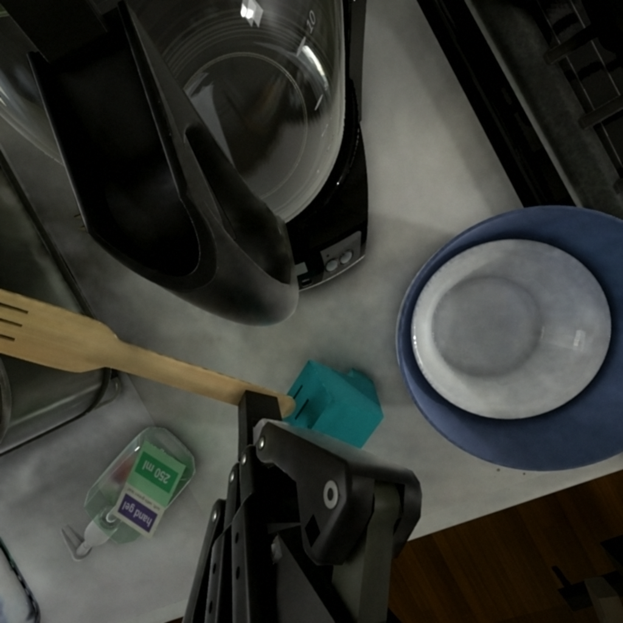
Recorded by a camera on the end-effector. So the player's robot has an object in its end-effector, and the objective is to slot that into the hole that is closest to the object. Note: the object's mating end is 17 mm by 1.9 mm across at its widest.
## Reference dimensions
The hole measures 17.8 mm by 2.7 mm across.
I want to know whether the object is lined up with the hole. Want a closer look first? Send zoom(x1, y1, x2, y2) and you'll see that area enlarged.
zoom(210, 320, 360, 470)
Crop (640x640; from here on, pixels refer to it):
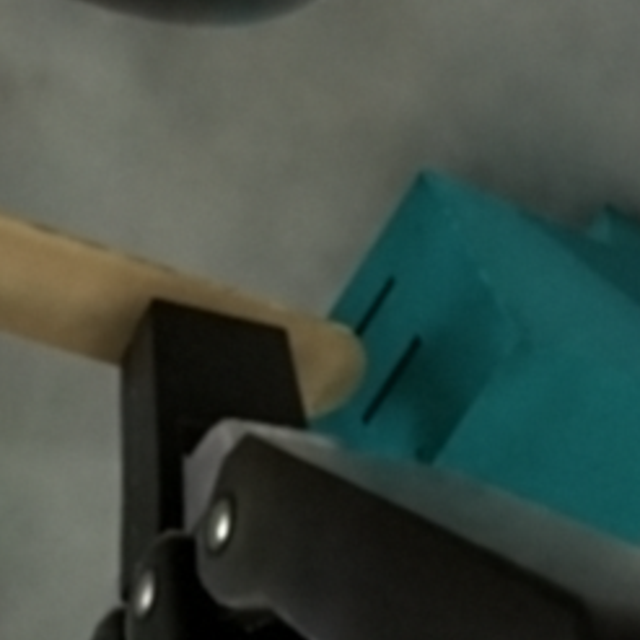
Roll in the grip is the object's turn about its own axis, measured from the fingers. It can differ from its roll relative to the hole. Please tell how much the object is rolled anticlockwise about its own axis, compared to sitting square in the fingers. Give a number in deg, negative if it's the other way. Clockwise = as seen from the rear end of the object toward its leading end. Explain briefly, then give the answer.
Across its leading end, its midline runs from [341, 408] to [372, 360]
Square in the fingers, that would run from [340, 405] to [373, 363]
So it's rolled about 9° anticlockwise
Final answer: 9
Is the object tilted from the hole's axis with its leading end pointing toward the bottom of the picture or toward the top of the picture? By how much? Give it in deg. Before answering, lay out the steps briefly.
Leading end at [356, 384]
50 mm back along its center line: [64, 294]
If it were straight, that would be at [60, 297]
The difference has a component of 4.1 px toward the top of the picture
At about 7.76 px/mm, that's 4.1 / 7.76 = 0.5 mm
Its rear end leans asin(0.5 / 50) = 1° that way, so its leading end points toward the bottom of the picture
Final answer: 1 degree down
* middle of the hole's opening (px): [391, 380]
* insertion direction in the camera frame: [0.80, 0.42, 0.44]
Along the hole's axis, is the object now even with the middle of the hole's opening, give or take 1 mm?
no
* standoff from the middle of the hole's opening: 6.0 mm
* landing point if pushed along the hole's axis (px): [386, 393]
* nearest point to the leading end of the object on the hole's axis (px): [361, 371]
